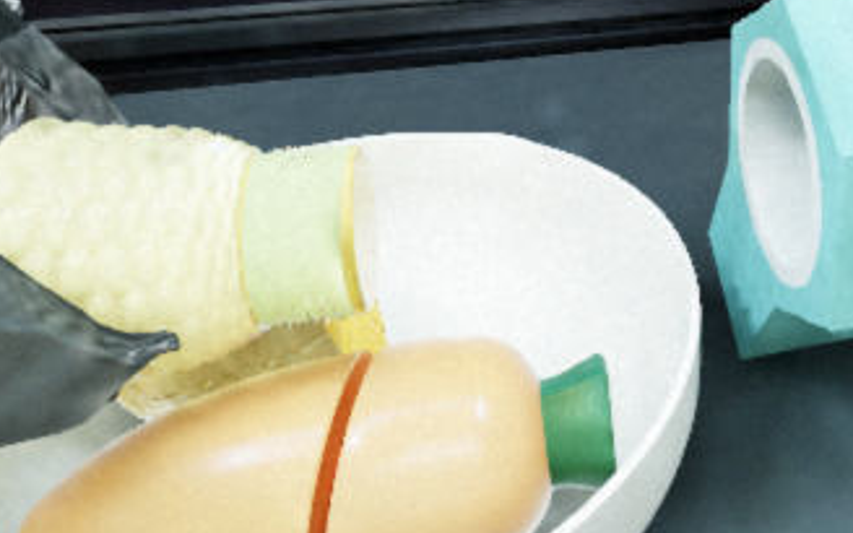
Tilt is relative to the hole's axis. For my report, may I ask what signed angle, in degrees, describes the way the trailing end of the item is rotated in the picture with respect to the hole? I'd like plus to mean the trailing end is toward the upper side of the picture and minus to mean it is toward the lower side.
+2°
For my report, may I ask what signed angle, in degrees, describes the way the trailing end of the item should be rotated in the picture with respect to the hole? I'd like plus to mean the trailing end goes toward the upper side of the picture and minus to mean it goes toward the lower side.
-2°
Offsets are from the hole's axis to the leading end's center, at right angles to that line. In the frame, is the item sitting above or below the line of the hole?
Below
